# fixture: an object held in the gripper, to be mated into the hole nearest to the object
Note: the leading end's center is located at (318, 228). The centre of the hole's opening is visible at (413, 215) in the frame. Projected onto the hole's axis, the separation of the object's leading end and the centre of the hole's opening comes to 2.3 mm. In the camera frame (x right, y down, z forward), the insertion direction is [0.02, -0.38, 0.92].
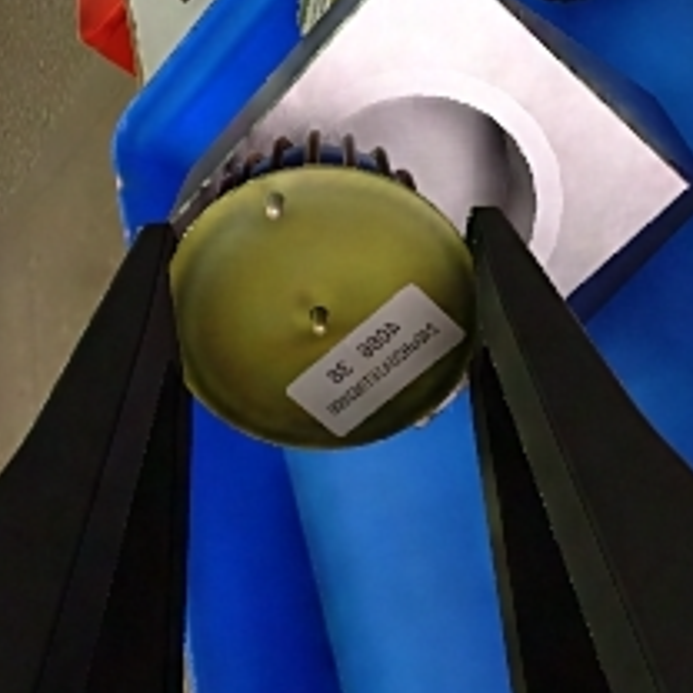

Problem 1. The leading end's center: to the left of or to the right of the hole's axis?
left

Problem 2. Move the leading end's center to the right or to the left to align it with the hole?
right

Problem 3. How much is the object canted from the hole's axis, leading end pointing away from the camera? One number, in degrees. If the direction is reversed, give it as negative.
-2

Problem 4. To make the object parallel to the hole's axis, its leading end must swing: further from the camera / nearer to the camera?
further
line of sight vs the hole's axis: 21°
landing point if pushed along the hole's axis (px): (318, 222)
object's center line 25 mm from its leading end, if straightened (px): (319, 308)
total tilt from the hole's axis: 2°
